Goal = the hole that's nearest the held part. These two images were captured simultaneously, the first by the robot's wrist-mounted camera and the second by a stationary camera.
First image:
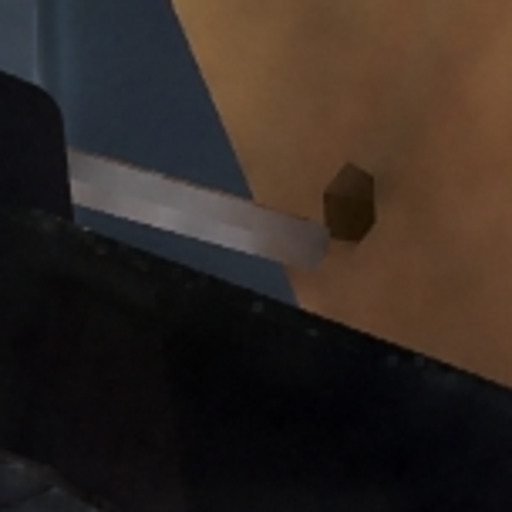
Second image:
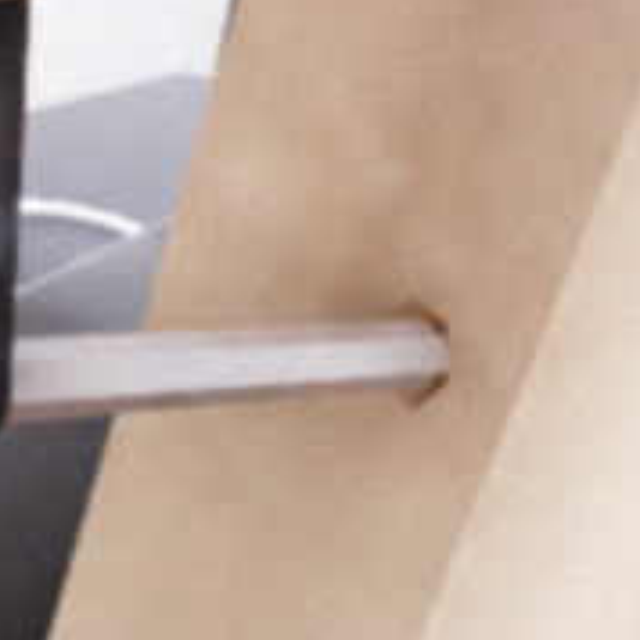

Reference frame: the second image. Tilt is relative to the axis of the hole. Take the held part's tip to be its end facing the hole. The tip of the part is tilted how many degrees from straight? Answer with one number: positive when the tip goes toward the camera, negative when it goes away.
+6°
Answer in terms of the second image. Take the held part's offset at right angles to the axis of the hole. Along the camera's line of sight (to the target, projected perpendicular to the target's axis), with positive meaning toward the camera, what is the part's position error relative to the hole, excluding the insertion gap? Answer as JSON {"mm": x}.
{"mm": 3.7}
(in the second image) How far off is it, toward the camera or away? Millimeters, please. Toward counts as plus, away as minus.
+3.7 mm
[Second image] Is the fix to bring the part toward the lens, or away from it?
Away from the lens, 3.7 mm.
